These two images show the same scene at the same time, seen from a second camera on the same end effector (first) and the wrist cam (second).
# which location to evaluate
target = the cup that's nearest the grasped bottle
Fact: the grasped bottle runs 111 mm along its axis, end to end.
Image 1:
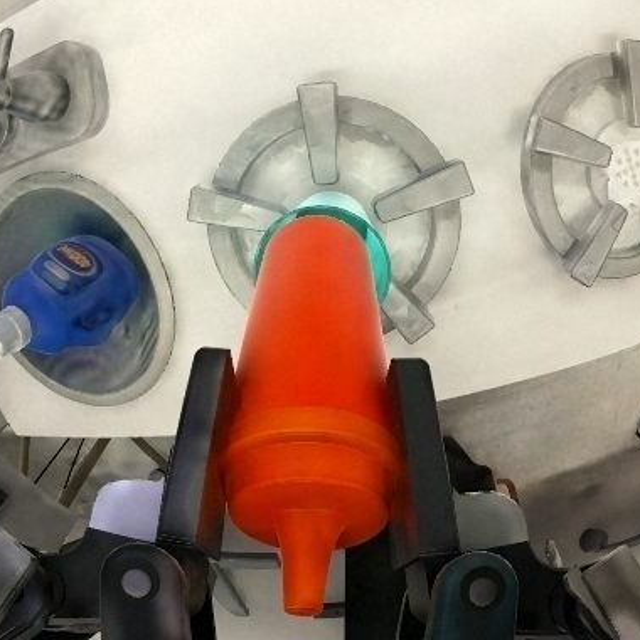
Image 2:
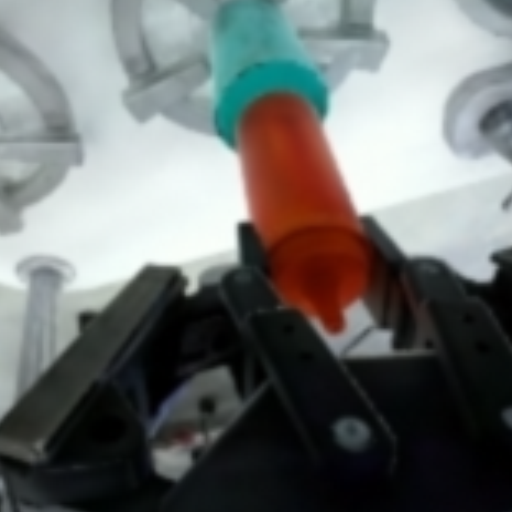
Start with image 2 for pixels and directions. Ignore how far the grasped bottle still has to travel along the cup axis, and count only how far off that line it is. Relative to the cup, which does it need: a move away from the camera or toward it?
toward

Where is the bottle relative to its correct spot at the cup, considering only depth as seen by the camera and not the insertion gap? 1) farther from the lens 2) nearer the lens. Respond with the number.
1

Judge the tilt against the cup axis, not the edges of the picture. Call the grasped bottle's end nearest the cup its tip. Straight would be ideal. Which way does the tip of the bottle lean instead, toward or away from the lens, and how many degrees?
Away from the lens, 12°

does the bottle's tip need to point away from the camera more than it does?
no

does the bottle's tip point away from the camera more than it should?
yes
